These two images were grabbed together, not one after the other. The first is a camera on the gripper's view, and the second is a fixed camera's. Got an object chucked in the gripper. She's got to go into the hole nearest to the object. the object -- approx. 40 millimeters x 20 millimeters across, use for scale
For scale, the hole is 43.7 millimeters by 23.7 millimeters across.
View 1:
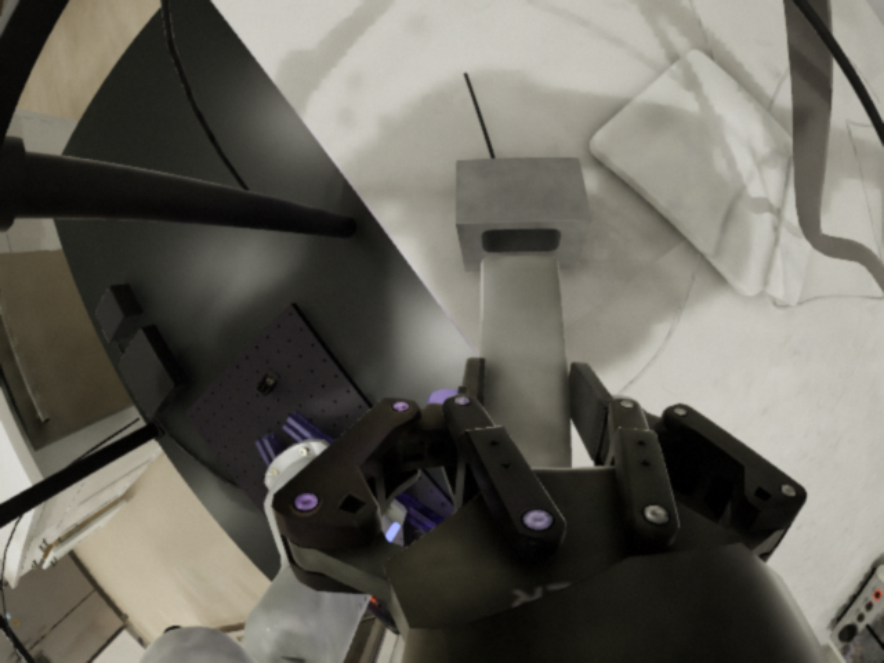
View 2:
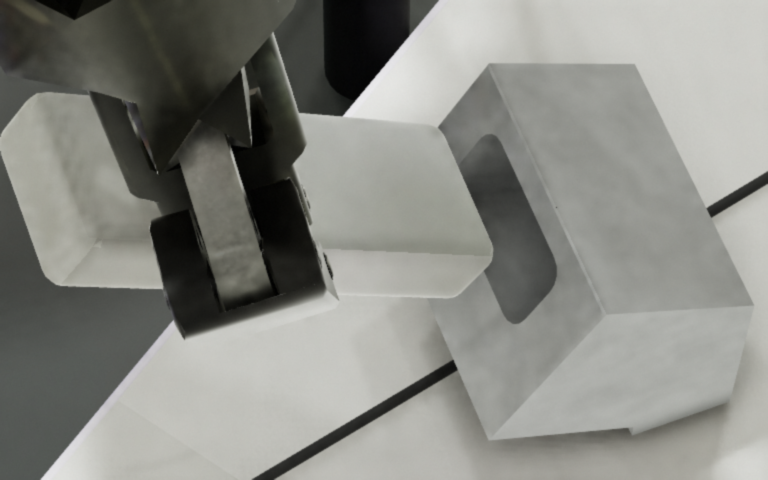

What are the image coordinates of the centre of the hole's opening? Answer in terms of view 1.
[521, 240]
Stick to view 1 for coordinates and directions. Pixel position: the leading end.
[519, 263]
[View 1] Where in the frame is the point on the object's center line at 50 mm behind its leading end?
[522, 351]
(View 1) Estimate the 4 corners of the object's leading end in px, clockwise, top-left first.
[483, 253], [555, 253], [552, 271], [484, 272]
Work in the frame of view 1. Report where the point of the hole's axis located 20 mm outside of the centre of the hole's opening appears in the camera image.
[523, 272]
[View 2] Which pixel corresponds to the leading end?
[451, 211]
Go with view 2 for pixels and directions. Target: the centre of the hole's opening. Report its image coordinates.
[502, 228]
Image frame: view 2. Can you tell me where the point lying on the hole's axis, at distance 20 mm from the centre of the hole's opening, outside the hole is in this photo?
[434, 231]
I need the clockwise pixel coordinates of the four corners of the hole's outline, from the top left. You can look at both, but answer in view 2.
[492, 123], [563, 277], [512, 333], [444, 182]
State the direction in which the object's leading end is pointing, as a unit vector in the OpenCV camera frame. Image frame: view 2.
[0.76, 0.04, 0.65]
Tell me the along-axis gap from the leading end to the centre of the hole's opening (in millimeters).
16.7 mm
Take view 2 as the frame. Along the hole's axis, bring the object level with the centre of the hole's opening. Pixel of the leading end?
[508, 209]
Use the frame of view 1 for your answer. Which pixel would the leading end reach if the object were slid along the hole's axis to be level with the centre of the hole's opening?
[517, 236]
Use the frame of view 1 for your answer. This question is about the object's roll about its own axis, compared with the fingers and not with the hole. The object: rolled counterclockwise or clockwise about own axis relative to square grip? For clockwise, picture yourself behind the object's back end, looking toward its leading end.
Counterclockwise
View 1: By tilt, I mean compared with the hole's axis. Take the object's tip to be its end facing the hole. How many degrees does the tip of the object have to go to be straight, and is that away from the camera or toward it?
6°, toward the camera
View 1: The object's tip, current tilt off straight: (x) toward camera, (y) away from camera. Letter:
y
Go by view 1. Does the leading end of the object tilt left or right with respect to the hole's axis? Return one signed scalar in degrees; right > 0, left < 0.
0
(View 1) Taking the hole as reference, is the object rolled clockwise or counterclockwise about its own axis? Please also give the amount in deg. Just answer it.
0°
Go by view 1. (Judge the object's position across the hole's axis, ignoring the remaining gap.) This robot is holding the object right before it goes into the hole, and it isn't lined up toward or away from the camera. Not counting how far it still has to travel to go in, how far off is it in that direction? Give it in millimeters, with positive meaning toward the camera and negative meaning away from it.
+4.8 mm
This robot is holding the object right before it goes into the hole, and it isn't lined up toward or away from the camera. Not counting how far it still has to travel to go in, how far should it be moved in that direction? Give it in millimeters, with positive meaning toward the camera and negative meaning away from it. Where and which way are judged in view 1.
-4.8 mm
